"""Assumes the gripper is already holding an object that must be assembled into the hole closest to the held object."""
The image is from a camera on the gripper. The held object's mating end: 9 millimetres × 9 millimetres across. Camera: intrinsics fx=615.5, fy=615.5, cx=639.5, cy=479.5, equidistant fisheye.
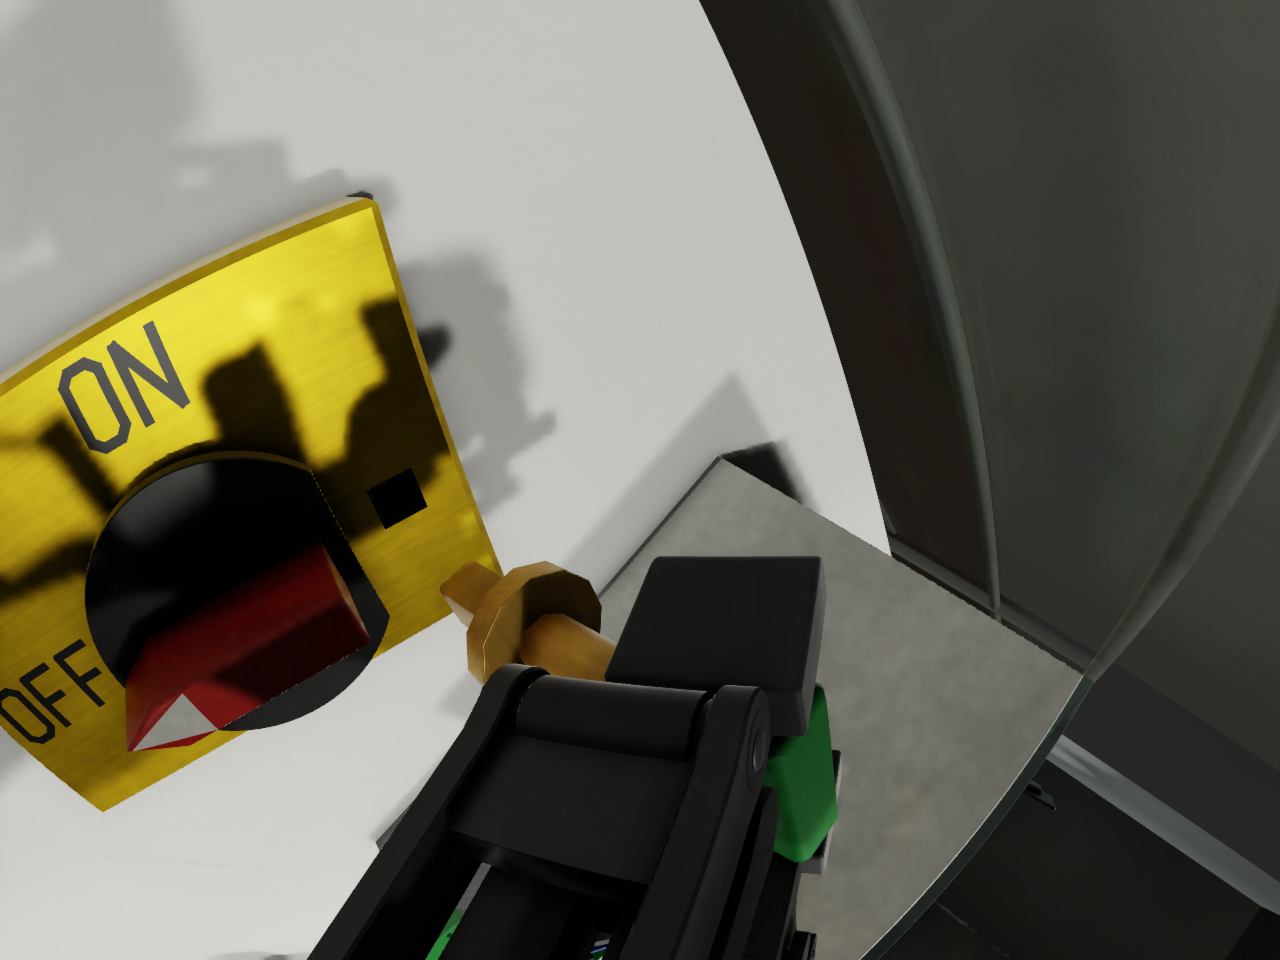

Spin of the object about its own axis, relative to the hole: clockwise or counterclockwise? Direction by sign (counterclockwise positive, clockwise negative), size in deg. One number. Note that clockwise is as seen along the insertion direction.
5
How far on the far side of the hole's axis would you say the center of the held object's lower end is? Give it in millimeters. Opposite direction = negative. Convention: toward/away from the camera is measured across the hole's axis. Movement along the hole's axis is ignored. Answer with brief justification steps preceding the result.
Leading end at (460, 587), hole at (397, 499)
Gap along the axis ≈ 36.0 mm
Pushed straight in, it lands at (402, 504)
Its miss has a component of 7.0 px away from the camera
Scale that way ≈ 3.6 px/mm
Offset = 7.0 / 3.6 = 1.9 mm
So: 1.9
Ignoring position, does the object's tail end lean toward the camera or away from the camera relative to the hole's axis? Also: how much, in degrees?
Toward, 7°
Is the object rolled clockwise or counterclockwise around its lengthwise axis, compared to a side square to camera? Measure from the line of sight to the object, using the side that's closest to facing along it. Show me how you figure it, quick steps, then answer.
Across its leading end, its midline runs from (445, 600) to (475, 574)
Square to the camera, that would run from (449, 604) to (471, 570)
So it's rolled about 19° clockwise
So: Clockwise
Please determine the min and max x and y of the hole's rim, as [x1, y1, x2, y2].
[369, 470, 424, 526]
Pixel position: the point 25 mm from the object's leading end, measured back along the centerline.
(539, 638)
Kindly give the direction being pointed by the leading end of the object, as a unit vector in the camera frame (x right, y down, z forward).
[-0.72, -0.20, 0.67]
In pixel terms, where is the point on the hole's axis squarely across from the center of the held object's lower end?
(454, 582)
